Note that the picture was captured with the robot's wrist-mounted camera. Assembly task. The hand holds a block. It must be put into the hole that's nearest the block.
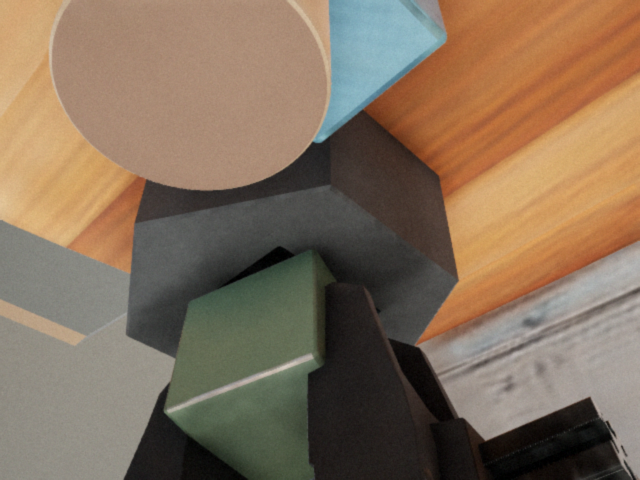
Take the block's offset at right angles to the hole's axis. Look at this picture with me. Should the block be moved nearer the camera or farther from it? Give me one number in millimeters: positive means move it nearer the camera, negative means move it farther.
-3 mm
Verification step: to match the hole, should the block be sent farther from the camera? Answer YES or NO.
YES
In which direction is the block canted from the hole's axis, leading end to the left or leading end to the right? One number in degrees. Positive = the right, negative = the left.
0
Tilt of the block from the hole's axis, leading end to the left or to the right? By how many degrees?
0°
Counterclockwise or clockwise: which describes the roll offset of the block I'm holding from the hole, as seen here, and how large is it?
Clockwise, 18°.
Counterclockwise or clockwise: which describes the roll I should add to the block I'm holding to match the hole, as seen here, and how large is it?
Counterclockwise, 18°.
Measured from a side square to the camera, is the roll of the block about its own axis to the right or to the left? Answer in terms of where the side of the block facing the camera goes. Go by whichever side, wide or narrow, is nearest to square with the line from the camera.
Left
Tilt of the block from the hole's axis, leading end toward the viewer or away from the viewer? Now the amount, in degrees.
12° away
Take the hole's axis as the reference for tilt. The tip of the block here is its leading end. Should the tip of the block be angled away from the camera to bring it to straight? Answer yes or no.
no
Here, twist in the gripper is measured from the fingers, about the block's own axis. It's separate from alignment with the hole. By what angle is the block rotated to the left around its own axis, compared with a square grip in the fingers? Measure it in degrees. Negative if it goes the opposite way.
-8
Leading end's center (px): [285, 321]
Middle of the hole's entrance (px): [283, 311]
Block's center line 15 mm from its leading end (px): [283, 376]
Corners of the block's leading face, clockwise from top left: [187, 300], [315, 245], [378, 341], [261, 386]
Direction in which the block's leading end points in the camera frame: [-0.02, -0.58, 0.81]
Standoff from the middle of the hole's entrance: 5 mm
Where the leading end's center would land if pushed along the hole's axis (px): [286, 304]
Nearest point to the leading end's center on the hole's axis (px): [282, 328]
